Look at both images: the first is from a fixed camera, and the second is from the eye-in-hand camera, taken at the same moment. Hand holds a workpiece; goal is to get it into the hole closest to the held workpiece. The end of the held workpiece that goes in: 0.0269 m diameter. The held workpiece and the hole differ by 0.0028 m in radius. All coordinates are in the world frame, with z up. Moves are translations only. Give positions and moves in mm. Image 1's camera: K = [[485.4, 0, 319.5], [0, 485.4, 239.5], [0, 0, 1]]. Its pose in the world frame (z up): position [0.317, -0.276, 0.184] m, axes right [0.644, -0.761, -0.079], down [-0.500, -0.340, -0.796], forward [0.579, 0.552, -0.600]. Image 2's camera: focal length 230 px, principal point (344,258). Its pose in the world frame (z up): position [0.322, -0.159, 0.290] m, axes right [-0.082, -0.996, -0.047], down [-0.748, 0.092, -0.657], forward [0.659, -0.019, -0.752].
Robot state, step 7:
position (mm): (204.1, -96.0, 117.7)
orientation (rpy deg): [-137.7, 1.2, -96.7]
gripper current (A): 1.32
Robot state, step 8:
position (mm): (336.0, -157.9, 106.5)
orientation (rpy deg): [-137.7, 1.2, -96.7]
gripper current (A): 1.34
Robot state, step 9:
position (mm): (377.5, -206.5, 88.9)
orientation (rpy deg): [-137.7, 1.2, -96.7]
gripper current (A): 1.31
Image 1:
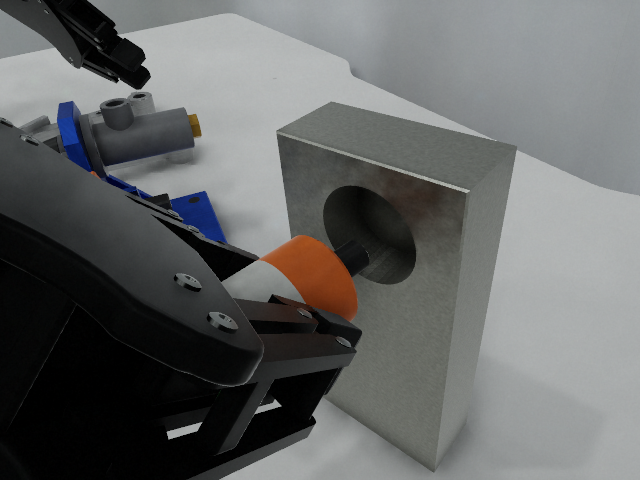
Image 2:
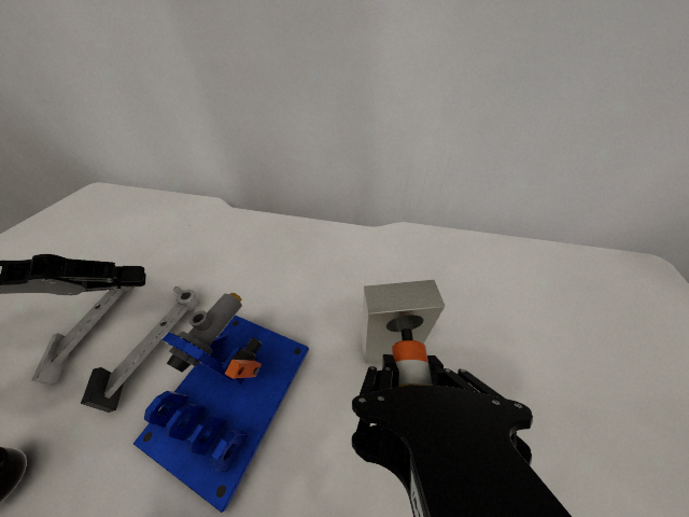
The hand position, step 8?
(336.0, -157.9, 106.5)
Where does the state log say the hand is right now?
(377.5, -206.5, 88.9)
